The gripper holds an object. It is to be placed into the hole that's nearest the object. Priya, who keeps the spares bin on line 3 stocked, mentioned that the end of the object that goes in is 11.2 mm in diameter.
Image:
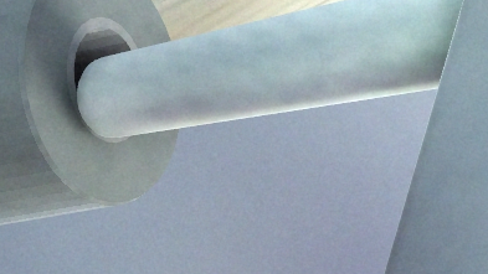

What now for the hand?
Tilt the object's rear end 3° farther from the camera, pivoting on its leading end. Shift the object 2.2 mm up in the image and 4.5 mm farther from the camera. Then slide it straight in.
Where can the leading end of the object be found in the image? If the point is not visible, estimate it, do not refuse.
[99, 99]
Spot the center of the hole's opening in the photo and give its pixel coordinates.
[108, 79]
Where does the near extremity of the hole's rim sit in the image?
[74, 85]
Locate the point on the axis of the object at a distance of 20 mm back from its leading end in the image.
[234, 73]
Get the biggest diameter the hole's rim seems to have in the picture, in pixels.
106
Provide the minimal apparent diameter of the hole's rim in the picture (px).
65
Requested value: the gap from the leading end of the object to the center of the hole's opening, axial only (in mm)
1.4
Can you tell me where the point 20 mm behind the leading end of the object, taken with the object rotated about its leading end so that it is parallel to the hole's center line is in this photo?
[239, 72]
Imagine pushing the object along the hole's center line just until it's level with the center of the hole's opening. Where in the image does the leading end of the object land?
[89, 101]
